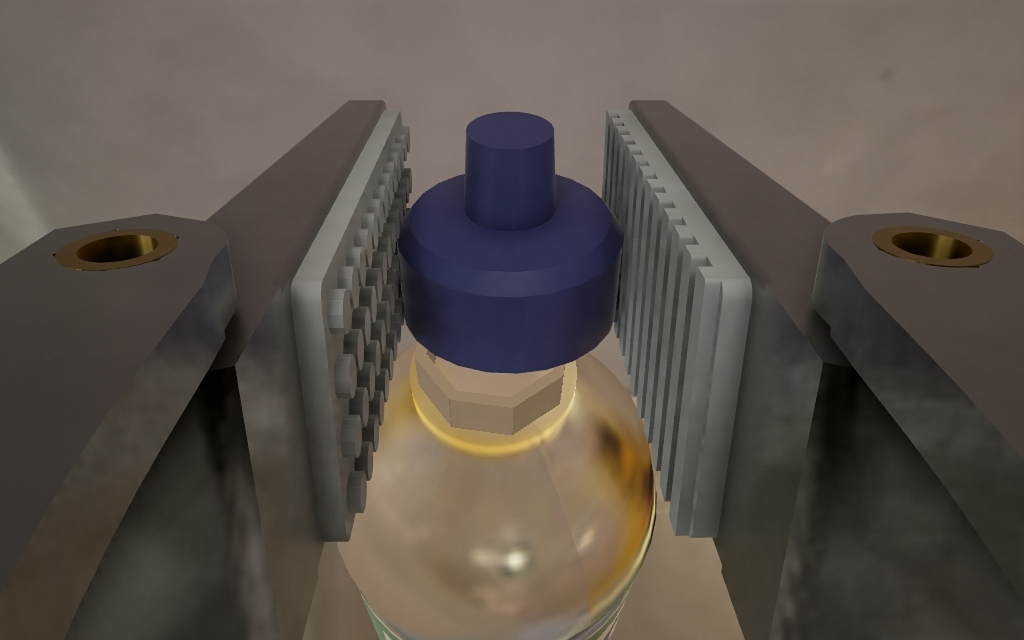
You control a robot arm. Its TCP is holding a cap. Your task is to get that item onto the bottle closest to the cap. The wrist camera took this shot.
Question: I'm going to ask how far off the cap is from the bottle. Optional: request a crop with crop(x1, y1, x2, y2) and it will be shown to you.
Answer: crop(270, 110, 700, 540)
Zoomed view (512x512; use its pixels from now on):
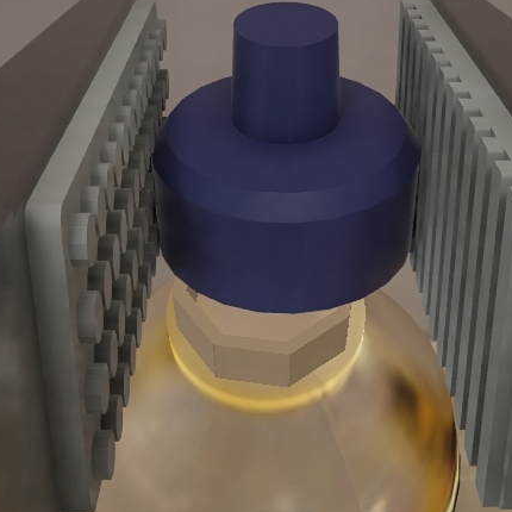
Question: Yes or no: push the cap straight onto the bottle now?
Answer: No. Swing the cap's back end 16° nearer to the camera, pivoting on its lower end. Move the cap 1.9 mm to the left. Then slide it straight on.
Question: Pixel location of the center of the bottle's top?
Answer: (266, 274)
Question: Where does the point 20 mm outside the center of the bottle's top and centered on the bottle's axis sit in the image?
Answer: (265, 145)
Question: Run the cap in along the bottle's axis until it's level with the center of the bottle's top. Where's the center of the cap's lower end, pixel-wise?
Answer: (284, 272)
